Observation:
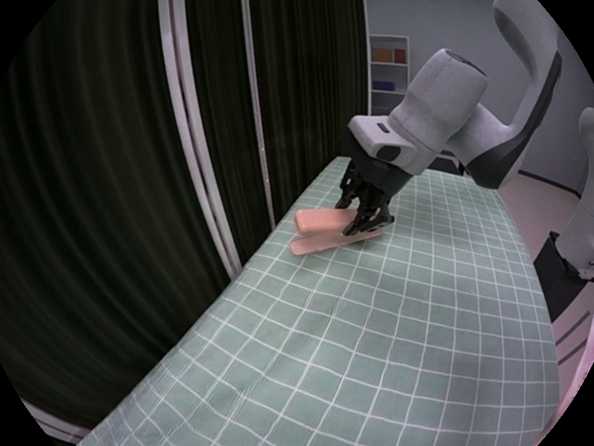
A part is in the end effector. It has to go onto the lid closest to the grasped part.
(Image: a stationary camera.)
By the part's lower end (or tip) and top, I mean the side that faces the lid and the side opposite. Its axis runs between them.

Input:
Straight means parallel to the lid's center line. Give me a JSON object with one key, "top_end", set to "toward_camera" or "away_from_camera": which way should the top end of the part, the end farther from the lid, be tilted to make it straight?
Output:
{"top_end": "away_from_camera"}

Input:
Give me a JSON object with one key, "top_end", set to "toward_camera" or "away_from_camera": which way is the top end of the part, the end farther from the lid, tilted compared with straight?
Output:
{"top_end": "toward_camera"}

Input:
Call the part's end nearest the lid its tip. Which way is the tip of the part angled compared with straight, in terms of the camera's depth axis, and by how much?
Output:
Away from the camera, 14°

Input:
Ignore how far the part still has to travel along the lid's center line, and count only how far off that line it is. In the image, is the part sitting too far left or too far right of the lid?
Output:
Right

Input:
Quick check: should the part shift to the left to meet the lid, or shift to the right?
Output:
It should shift to the left.

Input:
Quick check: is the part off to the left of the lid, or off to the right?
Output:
It's off to the right.

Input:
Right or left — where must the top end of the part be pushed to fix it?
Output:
It must be pushed to the left.

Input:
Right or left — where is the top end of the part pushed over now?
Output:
It is pushed over to the right.
